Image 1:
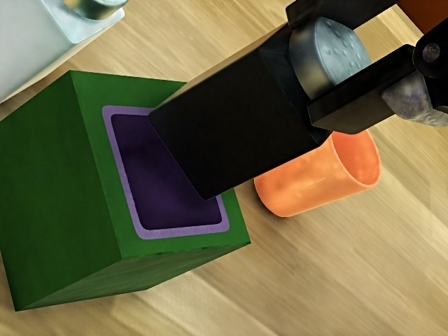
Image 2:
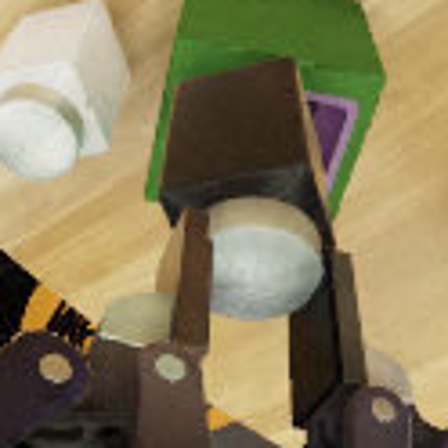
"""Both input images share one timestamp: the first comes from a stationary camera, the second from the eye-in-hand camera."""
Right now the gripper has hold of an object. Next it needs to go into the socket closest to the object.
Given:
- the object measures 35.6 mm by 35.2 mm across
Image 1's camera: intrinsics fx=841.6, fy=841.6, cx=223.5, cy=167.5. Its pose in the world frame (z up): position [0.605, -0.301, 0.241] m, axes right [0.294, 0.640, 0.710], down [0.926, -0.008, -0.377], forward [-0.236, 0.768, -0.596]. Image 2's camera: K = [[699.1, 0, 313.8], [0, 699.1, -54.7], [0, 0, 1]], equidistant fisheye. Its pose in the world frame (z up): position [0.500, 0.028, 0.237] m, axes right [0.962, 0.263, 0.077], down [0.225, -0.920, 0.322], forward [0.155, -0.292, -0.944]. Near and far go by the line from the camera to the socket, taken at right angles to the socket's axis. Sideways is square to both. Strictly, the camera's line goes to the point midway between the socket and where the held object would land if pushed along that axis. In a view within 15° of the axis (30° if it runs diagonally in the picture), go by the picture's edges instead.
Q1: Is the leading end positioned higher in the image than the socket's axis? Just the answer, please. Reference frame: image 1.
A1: Yes
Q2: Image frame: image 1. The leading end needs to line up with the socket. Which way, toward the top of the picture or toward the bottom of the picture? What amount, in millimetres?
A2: Down, 4 mm
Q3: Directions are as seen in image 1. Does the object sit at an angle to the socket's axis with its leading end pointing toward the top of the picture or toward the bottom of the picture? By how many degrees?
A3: Up, 1°
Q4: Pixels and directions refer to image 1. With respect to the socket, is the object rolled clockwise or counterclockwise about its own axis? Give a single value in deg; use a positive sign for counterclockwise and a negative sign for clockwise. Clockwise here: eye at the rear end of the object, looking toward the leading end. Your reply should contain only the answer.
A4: 28
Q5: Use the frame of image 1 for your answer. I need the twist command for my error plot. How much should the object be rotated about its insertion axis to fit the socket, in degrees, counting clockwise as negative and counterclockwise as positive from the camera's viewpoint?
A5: -28°
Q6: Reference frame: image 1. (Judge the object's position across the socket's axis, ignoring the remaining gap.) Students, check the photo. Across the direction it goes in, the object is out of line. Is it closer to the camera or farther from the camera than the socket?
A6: Farther
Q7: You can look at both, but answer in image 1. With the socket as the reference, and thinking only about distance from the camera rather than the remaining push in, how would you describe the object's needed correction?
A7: Closer to the camera
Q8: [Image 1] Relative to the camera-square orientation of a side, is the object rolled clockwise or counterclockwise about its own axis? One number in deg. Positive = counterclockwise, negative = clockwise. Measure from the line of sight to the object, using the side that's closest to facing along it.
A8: 8
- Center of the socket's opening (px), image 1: [168, 170]
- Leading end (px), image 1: [197, 139]
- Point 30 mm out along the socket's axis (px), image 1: [231, 134]
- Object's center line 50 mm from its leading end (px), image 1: [307, 78]
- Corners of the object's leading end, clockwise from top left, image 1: [142, 117], [192, 78], [245, 159], [202, 205]
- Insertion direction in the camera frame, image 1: [-0.71, 0.38, 0.60]
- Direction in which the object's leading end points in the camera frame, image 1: [-0.71, 0.36, 0.60]
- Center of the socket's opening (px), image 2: [269, 149]
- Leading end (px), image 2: [248, 117]
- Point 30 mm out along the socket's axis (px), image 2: [271, 211]
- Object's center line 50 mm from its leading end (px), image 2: [251, 232]
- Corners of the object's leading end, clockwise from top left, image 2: [172, 80], [293, 52], [320, 150], [208, 174]
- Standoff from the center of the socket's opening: 5 mm
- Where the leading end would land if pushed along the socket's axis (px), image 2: [248, 107]
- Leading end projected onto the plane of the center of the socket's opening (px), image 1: [187, 145]
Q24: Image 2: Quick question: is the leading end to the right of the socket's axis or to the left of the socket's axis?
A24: Left
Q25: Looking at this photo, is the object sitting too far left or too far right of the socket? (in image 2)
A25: It's sitting too far left.
